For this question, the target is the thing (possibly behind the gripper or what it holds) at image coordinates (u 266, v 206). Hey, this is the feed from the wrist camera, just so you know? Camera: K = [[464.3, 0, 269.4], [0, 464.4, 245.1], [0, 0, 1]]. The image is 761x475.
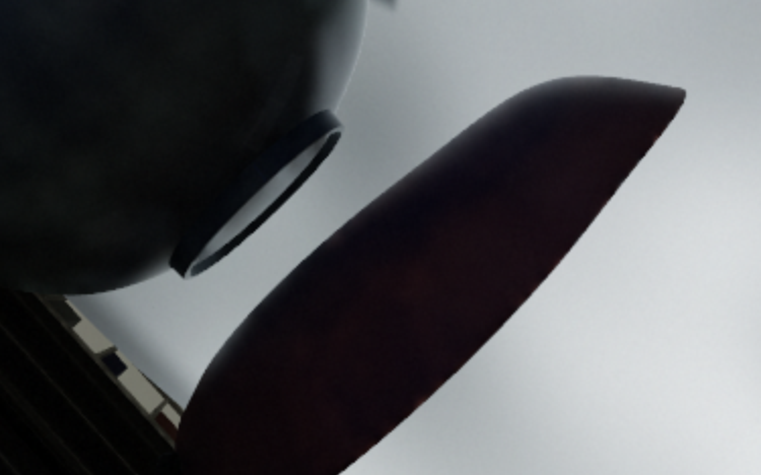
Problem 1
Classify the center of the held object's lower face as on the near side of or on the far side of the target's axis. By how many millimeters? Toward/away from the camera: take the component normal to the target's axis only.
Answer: Can't tell exactly from this view: somewhere between 7.0 mm to the near side and 12.0 mm to the far side. I'd look again from closer, or from another side.

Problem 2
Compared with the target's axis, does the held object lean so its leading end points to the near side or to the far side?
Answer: Far side

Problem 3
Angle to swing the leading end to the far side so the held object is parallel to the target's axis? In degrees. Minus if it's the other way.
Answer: -9

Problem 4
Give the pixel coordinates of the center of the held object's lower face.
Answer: (336, 262)

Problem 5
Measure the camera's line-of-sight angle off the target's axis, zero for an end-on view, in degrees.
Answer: 83°

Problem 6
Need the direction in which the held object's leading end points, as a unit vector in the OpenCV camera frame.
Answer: [-0.66, -0.72, 0.21]

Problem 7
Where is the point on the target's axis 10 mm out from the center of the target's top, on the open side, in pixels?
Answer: (292, 234)

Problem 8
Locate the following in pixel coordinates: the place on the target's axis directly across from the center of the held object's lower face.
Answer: (328, 271)

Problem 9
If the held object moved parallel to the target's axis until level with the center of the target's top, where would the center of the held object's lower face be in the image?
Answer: (276, 199)
